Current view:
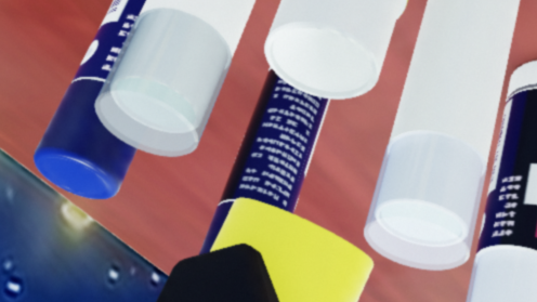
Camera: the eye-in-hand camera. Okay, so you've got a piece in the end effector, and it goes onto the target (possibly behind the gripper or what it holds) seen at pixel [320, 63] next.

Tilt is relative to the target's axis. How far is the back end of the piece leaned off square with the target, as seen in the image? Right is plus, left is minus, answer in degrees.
-7°

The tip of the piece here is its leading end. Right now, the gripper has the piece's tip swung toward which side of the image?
Right

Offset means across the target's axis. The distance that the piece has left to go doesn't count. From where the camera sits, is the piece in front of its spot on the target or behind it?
in front

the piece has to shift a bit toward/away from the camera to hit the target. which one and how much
away, 2.5 mm

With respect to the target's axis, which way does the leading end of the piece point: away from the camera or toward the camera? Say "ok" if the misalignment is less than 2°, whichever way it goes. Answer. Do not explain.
Toward
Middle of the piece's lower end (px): [303, 231]
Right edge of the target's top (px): [377, 81]
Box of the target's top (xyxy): [264, 23, 379, 100]
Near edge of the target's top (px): [331, 27]
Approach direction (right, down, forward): [0.31, -0.83, 0.46]
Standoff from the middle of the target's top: 35.4 mm
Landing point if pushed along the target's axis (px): [355, 66]
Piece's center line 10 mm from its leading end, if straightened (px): [286, 286]
